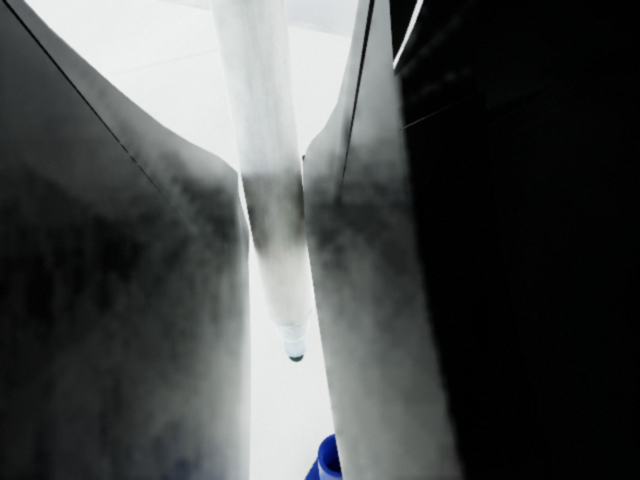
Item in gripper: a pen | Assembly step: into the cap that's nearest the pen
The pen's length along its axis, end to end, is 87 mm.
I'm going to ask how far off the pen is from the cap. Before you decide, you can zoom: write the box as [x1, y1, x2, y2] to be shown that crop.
[150, 180, 450, 480]
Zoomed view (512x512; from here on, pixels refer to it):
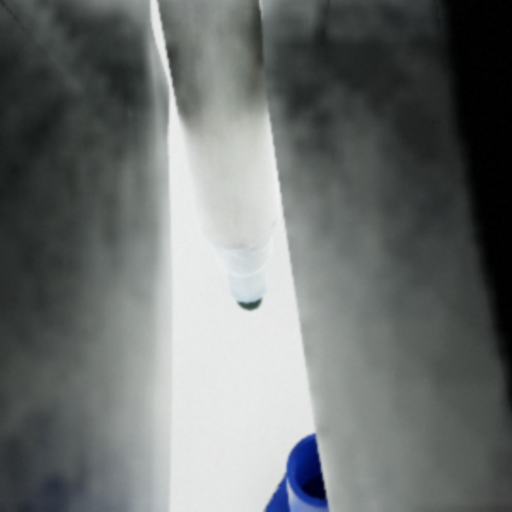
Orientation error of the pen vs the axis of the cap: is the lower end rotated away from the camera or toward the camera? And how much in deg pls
toward, 4.6°
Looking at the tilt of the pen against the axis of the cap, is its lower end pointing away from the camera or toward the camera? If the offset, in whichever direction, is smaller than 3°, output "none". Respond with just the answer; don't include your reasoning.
toward
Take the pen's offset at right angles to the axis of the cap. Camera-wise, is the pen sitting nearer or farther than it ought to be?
farther
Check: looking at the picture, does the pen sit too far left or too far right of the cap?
Too far left
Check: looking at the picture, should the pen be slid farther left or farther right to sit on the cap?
Farther right
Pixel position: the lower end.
[250, 305]
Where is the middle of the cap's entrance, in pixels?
[324, 467]
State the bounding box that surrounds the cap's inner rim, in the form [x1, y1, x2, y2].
[292, 437, 356, 499]
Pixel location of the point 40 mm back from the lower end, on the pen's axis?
[215, 47]
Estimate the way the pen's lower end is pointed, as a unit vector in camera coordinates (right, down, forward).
[0.06, 0.75, 0.66]
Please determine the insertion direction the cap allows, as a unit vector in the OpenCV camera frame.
[0.04, 0.70, 0.72]
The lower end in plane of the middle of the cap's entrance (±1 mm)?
no
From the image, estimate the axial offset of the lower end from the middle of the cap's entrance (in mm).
7.5 mm
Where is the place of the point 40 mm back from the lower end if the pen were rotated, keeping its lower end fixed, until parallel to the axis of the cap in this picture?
[221, 69]
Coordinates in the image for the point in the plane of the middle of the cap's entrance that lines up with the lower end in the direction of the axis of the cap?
[255, 337]
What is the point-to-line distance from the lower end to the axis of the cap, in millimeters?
19.2 mm
